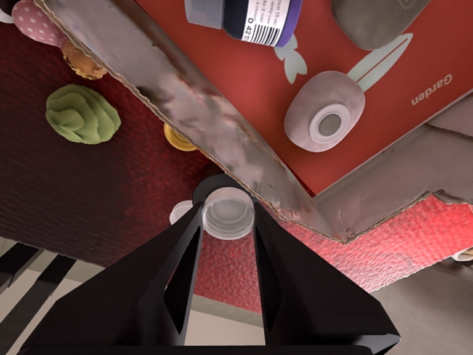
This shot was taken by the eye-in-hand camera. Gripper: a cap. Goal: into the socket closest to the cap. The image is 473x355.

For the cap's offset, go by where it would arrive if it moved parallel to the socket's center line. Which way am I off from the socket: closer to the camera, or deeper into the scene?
Closer to the camera.
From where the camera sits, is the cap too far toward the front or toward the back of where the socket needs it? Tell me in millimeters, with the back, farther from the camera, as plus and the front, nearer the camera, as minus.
-22.3 mm
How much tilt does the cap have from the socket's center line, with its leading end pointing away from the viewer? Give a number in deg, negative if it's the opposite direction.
+5
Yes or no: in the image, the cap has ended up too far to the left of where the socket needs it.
No
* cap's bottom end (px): (229, 206)
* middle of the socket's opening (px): (226, 201)
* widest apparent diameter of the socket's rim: 42 px
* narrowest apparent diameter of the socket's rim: 32 px
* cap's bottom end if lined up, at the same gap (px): (227, 228)
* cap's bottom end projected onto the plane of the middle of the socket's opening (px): (227, 181)
